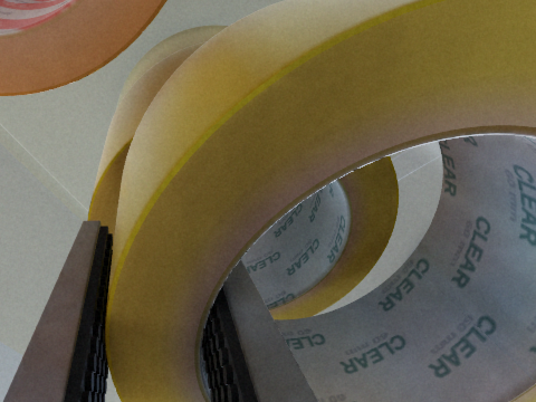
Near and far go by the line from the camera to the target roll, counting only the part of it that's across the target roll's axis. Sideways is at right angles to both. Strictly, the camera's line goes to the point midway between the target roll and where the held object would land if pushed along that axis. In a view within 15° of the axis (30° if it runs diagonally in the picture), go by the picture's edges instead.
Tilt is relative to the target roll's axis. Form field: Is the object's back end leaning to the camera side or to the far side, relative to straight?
The back end leans 7° to the camera side.
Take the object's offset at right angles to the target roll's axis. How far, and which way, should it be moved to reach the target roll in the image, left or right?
25 mm left
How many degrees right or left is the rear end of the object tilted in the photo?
6° right.
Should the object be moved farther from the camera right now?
Yes
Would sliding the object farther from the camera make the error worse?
No
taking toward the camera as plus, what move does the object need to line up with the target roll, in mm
-15 mm
